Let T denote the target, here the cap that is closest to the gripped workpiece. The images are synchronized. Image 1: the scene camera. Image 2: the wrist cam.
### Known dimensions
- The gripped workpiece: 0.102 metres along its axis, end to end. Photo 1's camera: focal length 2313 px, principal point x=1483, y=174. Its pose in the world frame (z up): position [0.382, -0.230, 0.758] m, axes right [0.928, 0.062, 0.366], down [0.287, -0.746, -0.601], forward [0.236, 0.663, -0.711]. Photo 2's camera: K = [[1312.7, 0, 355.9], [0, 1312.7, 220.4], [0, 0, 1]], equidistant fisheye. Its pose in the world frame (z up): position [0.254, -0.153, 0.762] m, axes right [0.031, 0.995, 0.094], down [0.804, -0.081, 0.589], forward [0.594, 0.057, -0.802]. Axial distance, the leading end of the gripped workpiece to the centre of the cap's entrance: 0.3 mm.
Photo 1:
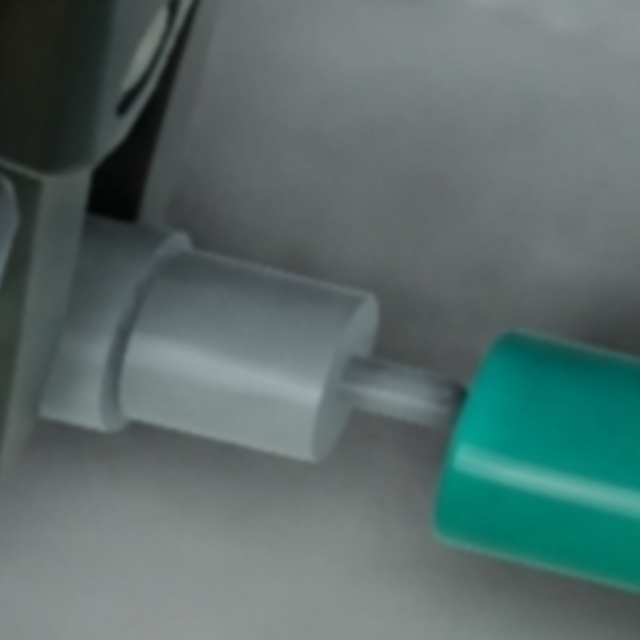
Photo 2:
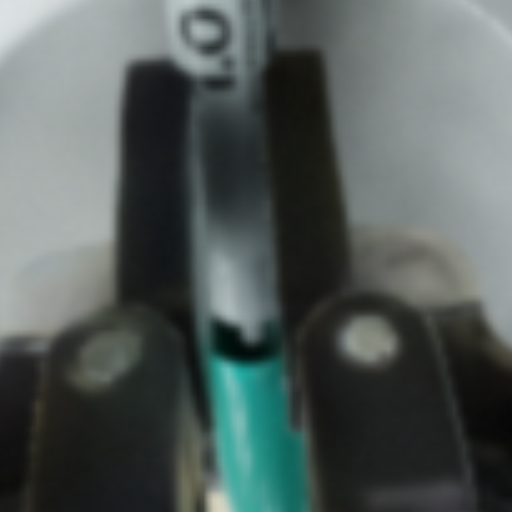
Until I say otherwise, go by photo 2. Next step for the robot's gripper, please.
Move the gripped workpiece 2 mm farther from the camera. Then guide it straight in.
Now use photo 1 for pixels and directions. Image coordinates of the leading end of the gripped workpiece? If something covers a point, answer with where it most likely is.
x=469, y=409
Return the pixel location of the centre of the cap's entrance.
x=471, y=432
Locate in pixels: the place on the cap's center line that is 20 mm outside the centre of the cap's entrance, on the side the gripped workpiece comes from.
x=92, y=338
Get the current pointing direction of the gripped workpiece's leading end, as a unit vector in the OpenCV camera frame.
[0.93, 0.28, 0.23]
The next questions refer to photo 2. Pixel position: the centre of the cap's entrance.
x=250, y=334
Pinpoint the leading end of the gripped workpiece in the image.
x=253, y=341
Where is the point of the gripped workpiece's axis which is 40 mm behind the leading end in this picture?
x=225, y=62
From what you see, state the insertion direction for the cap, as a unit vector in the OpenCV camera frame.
[0.03, 0.81, 0.59]
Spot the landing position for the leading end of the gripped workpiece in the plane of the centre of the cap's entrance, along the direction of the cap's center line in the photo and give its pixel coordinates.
x=253, y=342
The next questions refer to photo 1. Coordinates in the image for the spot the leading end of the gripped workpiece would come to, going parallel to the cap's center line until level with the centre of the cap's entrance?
x=475, y=410
